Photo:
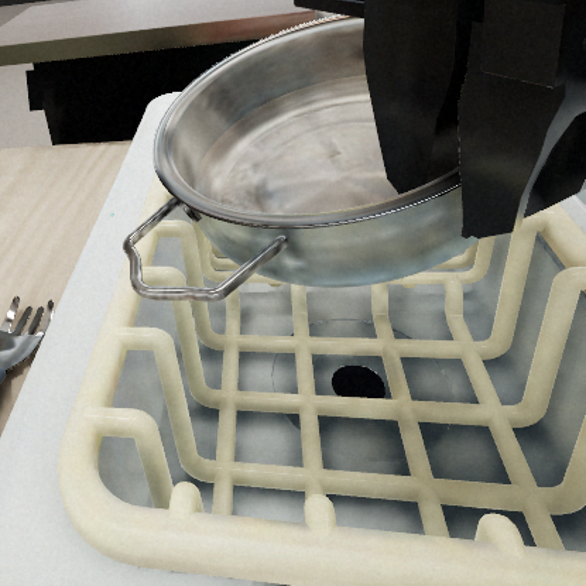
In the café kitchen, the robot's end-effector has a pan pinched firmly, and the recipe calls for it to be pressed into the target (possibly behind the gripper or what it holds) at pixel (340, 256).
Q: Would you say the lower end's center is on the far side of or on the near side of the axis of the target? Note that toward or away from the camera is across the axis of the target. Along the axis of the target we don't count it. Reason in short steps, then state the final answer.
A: Lower end at [342, 176], target at [340, 256]
Gap along the axis ≈ 18.0 mm
Pushed straight in, it lands at [342, 226]
Its miss has a component of 30.1 px to the far side
Scale that way ≈ 1.97 px/mm
Offset = 30.1 / 1.97 = 15.3 mm
=> Far side

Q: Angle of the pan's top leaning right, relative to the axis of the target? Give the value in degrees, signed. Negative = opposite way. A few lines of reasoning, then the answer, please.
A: Lower end at [342, 176]
20 mm back along its center line: [328, 124]
If it were straight, that would be at [342, 116]
The difference has a component of 13.9 px left
At about 3.7 px/mm, that's 13.9 / 3.7 = 3.8 mm
Its top leans asin(3.8 / 20) = 11° that way, so its lower end points right
=> -11

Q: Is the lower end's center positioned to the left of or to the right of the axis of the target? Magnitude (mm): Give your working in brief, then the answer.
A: Lower end at [342, 176], target at [340, 256]
Gap along the axis ≈ 18.0 mm
Pushed straight in, it lands at [342, 226]
Its miss has a component of 2.6 px right
Scale that way ≈ 3.51 px/mm
Offset = 2.6 / 3.51 = 0.7 mm
=> Right, 0.7 mm

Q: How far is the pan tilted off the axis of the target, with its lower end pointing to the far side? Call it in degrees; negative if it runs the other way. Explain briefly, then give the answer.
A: If it were straight, the pan would be seen about 60° from end-on
It's seen about 51° from end-on
Its top leans 60 - 51 = 9° to the near side, so its lower end points to the far side
=> 9
